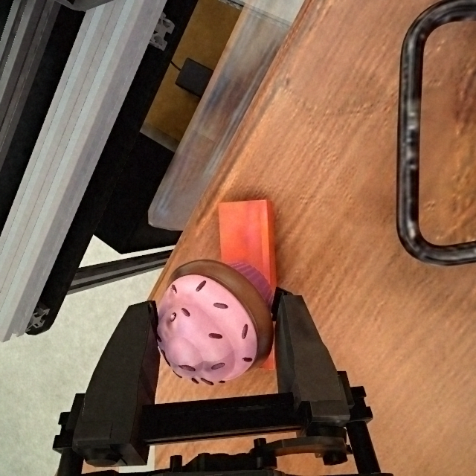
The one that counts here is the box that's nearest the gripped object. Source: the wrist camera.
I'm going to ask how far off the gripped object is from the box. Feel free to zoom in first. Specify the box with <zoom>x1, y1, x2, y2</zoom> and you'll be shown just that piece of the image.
<zoom>100, 80, 390, 370</zoom>
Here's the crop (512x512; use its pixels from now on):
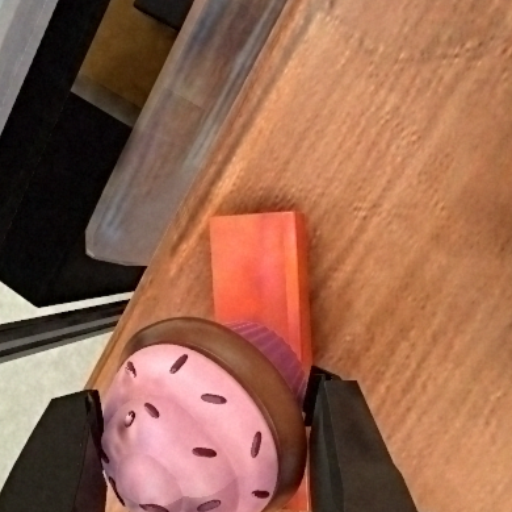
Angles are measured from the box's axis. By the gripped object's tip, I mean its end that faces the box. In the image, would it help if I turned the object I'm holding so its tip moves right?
No
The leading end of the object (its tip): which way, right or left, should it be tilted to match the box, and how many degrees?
Left, 13°
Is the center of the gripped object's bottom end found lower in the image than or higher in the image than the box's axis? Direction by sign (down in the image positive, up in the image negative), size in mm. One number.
-2.5
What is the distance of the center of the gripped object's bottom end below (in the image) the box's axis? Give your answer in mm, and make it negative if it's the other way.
-2.5
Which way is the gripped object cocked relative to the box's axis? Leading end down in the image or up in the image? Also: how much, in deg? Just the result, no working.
up, 15 degrees
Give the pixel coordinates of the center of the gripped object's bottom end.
x=256, y=372
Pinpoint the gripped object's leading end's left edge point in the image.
x=207, y=363
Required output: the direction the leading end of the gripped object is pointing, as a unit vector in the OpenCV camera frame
[0.49, -0.32, 0.81]
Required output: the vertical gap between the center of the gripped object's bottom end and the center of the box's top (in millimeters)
22.8 mm
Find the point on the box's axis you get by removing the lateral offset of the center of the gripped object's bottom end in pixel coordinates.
x=235, y=379
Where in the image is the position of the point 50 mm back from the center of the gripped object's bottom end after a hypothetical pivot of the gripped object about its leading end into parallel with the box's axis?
x=181, y=429
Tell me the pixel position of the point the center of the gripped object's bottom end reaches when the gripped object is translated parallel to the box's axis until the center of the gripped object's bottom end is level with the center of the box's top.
x=277, y=356
